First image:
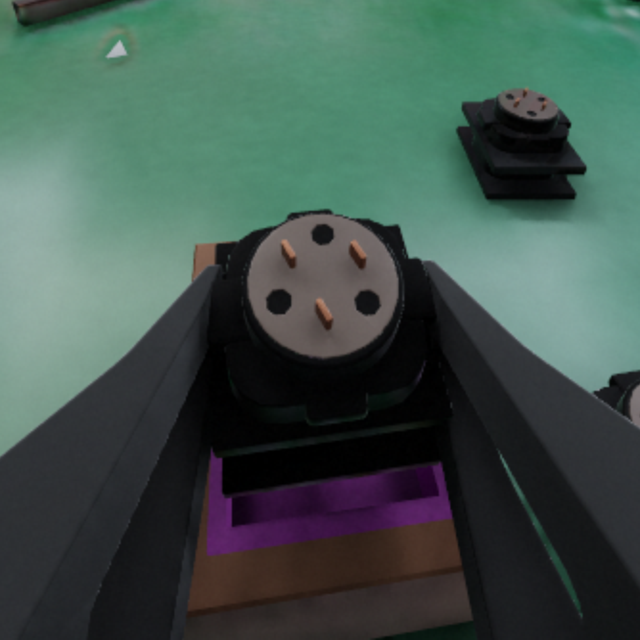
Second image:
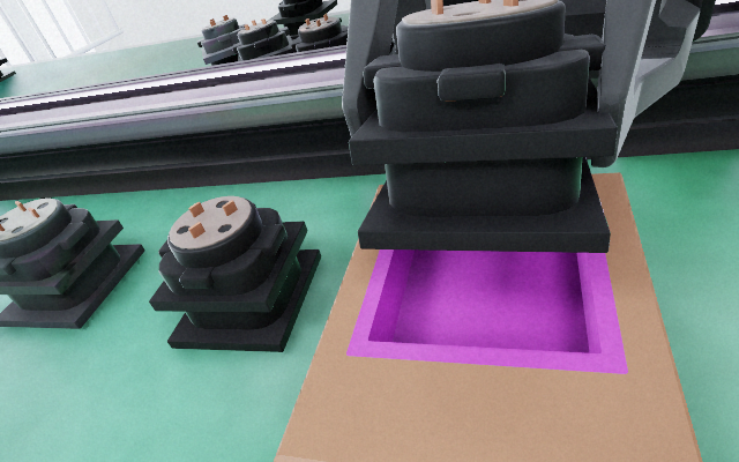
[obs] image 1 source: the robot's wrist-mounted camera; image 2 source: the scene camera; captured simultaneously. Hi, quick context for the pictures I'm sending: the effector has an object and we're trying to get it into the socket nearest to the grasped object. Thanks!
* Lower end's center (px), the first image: (318, 358)
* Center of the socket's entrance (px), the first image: (320, 392)
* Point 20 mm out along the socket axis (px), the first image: (323, 343)
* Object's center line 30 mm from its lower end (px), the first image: (322, 293)
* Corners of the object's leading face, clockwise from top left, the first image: (224, 274), (386, 256), (439, 464), (223, 499)
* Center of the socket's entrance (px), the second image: (482, 263)
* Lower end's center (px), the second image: (483, 196)
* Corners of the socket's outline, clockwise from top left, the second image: (406, 205), (578, 199), (601, 353), (367, 341)
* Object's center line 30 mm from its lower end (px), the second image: (478, 42)
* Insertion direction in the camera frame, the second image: [0.21, 0.77, 0.60]
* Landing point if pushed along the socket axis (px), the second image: (488, 258)
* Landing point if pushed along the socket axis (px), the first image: (316, 399)
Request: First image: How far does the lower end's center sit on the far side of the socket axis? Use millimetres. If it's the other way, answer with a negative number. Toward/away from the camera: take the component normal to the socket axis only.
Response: -1.8
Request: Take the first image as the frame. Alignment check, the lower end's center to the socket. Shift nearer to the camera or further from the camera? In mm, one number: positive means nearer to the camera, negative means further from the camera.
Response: -1.8
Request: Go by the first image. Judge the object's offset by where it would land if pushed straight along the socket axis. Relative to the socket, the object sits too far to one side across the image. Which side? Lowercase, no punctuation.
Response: left
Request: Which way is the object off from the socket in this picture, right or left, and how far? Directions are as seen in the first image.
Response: Left, 0.8 mm
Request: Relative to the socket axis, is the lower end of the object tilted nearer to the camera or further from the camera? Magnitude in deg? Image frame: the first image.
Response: Further, 10°
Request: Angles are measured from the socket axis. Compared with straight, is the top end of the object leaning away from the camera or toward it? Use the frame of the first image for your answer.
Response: Toward
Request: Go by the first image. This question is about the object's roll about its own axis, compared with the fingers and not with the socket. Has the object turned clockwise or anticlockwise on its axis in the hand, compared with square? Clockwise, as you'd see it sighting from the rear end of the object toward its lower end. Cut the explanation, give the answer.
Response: Anticlockwise
